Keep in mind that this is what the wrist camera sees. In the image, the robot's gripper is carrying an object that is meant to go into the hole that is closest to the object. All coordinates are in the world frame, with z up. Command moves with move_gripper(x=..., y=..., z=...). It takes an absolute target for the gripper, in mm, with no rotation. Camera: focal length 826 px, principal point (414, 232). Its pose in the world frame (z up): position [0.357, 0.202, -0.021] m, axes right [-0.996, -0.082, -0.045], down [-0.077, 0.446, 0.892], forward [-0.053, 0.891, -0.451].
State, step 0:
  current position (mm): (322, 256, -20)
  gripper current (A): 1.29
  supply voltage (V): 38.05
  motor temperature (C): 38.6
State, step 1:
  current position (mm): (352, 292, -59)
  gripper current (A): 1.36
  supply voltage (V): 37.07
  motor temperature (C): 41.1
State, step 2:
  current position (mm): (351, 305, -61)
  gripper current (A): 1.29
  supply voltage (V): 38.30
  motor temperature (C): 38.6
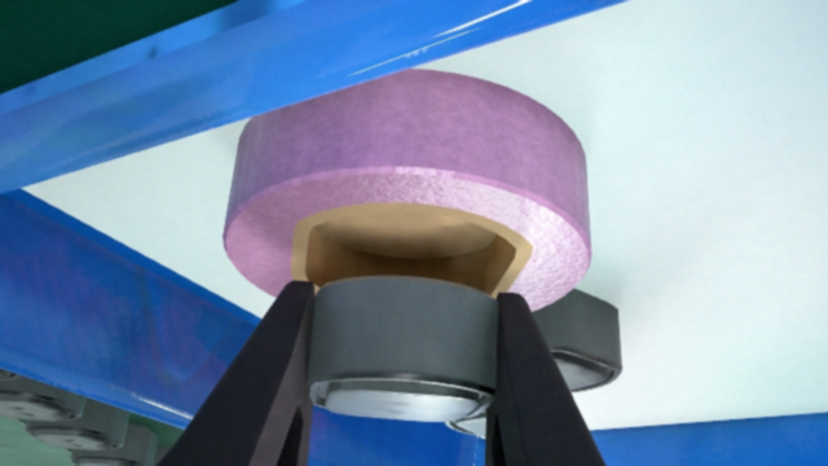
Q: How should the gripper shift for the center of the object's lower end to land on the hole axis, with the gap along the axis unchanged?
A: move_gripper(x=351, y=302, z=-61)

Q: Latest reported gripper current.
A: 1.29 A
